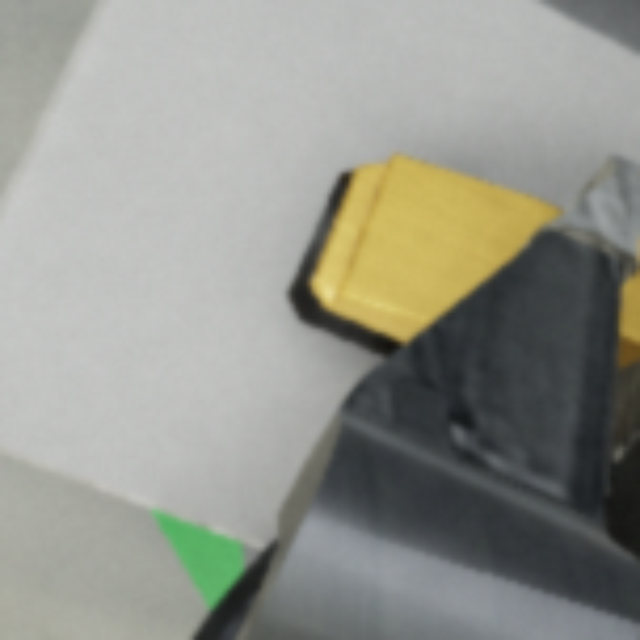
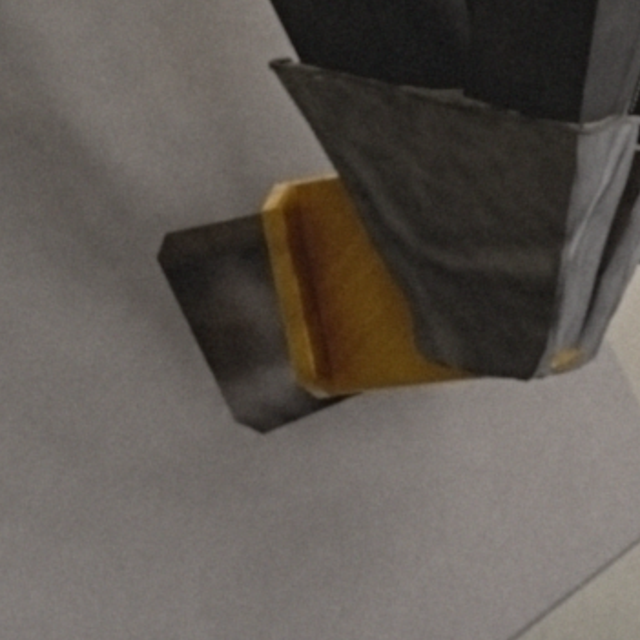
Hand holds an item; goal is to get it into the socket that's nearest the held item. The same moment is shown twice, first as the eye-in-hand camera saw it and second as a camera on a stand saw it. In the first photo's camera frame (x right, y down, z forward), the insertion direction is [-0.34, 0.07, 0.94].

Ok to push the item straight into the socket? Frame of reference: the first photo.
No. Swing the item's back end 16° toward the bottom of the picture and 7° nearer to the camera, pivoting on its leading end. Then push it straight in.
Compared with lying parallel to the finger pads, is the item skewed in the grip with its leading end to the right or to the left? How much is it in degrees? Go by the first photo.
0°
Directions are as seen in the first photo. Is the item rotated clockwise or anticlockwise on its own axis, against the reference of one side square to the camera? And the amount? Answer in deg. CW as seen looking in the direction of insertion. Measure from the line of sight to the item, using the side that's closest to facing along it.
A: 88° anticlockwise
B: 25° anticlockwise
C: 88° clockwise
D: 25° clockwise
B
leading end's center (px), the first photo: (470, 290)
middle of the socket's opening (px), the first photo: (449, 294)
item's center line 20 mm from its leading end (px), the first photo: (544, 220)
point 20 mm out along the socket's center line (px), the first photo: (506, 286)
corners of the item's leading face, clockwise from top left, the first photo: (358, 159), (621, 280), (582, 421), (302, 300)
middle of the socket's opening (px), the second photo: (319, 301)
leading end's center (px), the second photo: (384, 267)
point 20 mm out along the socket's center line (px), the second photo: (484, 211)
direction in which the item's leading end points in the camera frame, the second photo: [-0.92, 0.11, 0.38]
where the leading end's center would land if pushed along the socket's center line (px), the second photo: (320, 302)
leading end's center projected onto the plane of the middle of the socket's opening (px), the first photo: (449, 293)
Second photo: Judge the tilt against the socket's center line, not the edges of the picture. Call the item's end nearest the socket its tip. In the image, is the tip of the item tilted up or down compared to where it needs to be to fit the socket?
up
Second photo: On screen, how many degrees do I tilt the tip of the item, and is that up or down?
17°, down
